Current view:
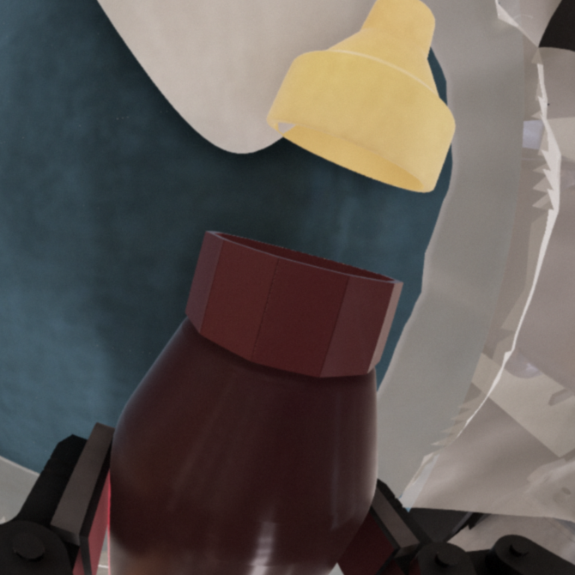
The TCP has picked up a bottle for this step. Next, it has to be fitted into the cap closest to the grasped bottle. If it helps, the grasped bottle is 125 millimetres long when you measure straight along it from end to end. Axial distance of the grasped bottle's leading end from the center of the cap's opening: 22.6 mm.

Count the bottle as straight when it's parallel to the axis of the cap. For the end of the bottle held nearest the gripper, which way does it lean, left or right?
right
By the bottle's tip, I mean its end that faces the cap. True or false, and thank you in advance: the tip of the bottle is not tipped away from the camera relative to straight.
False
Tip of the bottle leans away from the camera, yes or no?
Yes
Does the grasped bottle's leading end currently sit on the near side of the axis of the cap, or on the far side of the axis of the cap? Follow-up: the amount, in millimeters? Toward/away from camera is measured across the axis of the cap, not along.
18.4 mm to the near side
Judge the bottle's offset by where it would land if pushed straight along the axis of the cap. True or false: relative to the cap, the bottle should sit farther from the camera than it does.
True
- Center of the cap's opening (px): (348, 158)
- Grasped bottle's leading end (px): (304, 256)
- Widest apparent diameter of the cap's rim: 162 px
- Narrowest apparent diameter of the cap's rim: 25 px
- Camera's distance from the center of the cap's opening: 8.2 cm
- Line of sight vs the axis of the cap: 82°
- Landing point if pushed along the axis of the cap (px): (353, 144)
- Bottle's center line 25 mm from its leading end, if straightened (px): (254, 365)
